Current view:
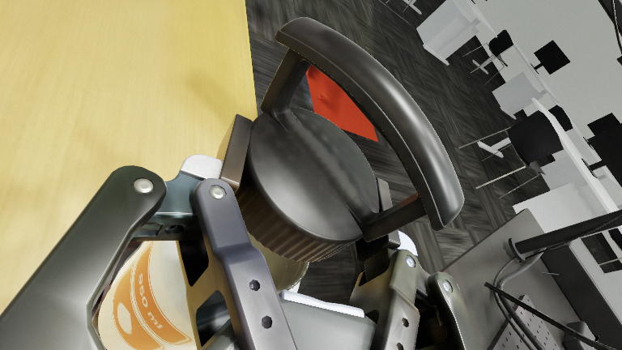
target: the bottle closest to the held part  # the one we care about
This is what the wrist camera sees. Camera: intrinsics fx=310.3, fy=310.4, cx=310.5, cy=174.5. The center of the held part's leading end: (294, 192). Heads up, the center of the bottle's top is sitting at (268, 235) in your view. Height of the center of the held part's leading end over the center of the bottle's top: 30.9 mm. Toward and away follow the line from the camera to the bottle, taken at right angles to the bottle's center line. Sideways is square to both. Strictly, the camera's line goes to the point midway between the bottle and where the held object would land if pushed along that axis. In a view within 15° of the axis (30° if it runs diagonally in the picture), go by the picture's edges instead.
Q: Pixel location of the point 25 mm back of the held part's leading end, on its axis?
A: (324, 164)
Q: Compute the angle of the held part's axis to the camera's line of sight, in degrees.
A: 44
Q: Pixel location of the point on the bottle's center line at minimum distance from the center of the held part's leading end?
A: (303, 212)
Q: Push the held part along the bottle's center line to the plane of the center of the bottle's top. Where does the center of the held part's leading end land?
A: (261, 217)
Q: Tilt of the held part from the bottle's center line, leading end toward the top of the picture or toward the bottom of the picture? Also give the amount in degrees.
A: 4 degrees down
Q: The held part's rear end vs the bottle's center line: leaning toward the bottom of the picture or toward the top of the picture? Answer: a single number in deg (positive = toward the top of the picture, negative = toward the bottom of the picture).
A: 4
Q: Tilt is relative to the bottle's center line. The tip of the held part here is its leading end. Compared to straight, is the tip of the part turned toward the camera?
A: No
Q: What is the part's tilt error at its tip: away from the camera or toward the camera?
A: The tip is off by 2° away from the camera.
